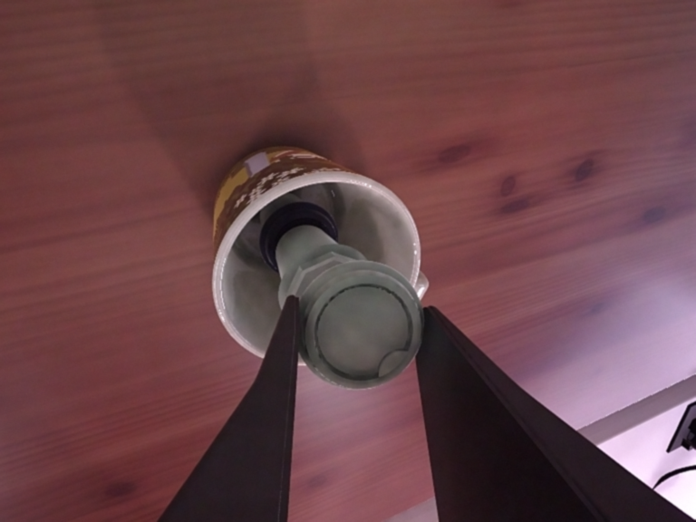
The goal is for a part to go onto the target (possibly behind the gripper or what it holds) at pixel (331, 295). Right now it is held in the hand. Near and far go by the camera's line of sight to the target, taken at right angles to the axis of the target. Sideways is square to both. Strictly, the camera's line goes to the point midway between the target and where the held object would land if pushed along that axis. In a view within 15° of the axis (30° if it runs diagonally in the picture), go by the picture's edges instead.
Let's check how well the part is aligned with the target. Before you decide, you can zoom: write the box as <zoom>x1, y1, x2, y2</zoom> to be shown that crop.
<zoom>220, 150, 480, 410</zoom>
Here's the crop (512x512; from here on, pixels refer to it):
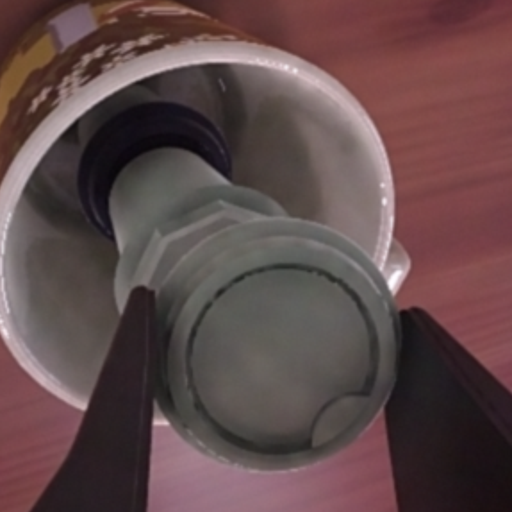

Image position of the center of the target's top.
(219, 287)

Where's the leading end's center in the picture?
(274, 344)

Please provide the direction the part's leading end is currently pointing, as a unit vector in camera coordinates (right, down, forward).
[-0.15, -0.15, 0.98]

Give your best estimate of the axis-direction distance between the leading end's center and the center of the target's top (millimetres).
30

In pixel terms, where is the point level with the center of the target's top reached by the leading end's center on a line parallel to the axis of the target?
(209, 246)

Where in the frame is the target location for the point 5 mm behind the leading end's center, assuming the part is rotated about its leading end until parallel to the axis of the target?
(288, 365)

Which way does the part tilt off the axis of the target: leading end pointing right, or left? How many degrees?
1° right

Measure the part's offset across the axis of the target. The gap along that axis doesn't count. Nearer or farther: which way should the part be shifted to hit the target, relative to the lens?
Farther

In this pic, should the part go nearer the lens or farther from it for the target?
Farther

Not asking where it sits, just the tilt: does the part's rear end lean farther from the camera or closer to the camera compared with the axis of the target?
Closer

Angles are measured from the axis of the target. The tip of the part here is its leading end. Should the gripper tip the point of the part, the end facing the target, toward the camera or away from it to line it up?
Toward the camera

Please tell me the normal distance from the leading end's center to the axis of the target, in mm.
9
